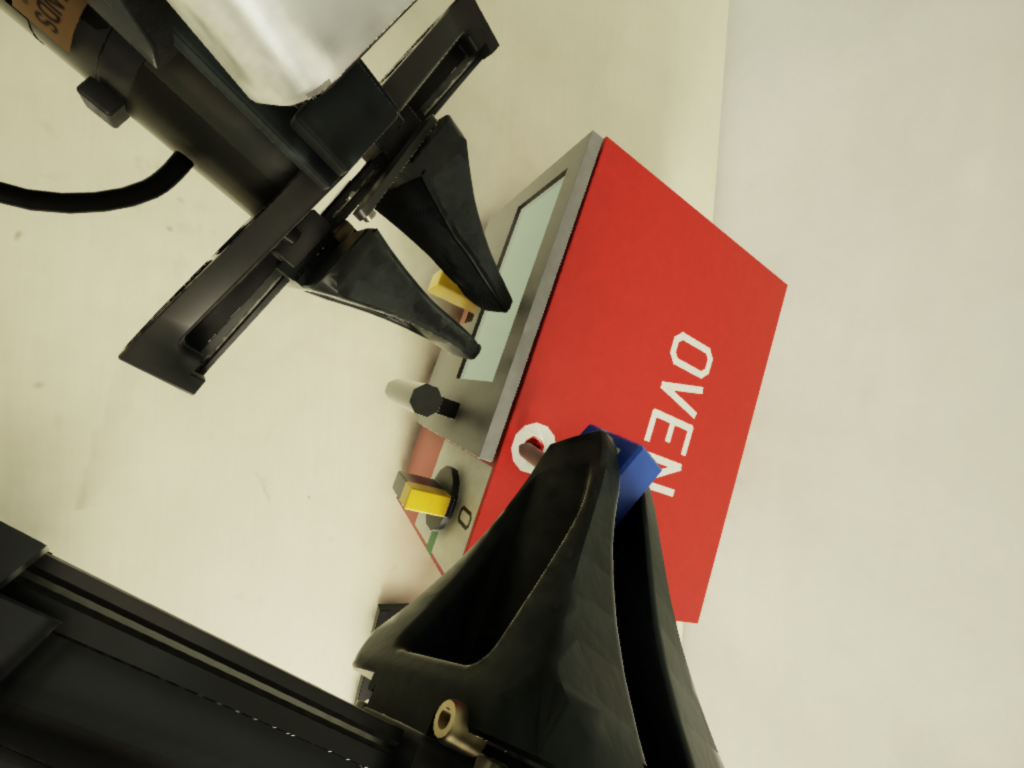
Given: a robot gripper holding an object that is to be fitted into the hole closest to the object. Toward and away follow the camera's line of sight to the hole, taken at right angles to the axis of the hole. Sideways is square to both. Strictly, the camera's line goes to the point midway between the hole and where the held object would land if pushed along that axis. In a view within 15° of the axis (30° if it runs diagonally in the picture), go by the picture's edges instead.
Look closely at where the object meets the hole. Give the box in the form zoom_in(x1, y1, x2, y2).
zoom_in(450, 390, 550, 490)
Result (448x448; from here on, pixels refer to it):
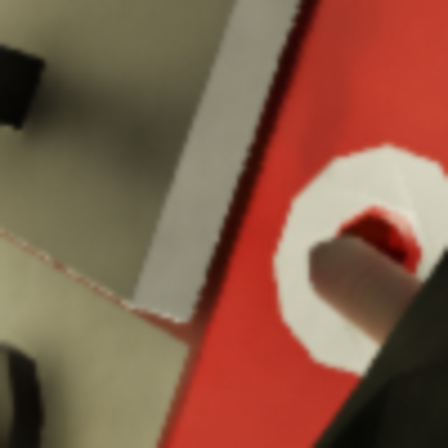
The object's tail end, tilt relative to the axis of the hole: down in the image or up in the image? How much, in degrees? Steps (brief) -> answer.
Leading end at (318, 253)
10 mm back along its center line: (367, 288)
If it were straight, that would be at (376, 276)
The difference has a component of 14.7 px down in the image
At about 12.53 px/mm, that's 14.7 / 12.53 = 1.2 mm
Its tail end leans asin(1.2 / 10) = 7° that way, so its leading end points up in the image
=> down, 7 deg
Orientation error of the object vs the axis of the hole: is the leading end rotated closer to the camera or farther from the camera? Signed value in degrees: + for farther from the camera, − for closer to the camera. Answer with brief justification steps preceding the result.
If it were straight, the object would be seen about 30° from end-on
It's seen about 29° from end-on
Its tail end leans 30 - 29 = 1° closer to the camera, so its leading end points farther from the camera
=> 1
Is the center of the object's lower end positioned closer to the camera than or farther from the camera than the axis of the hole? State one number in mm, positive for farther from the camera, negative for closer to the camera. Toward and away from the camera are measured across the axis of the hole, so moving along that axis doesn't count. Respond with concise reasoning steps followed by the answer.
Leading end at (318, 253), hole at (377, 260)
Gap along the axis ≈ 3.1 mm
Pushed straight in, it lands at (302, 246)
Its miss has a component of 75.4 px closer to the camera
Scale that way ≈ 9.81 px/mm
Offset = 75.4 / 9.81 = 7.7 mm
=> -7.7
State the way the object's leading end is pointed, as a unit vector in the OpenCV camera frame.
[-0.37, -0.14, 0.92]
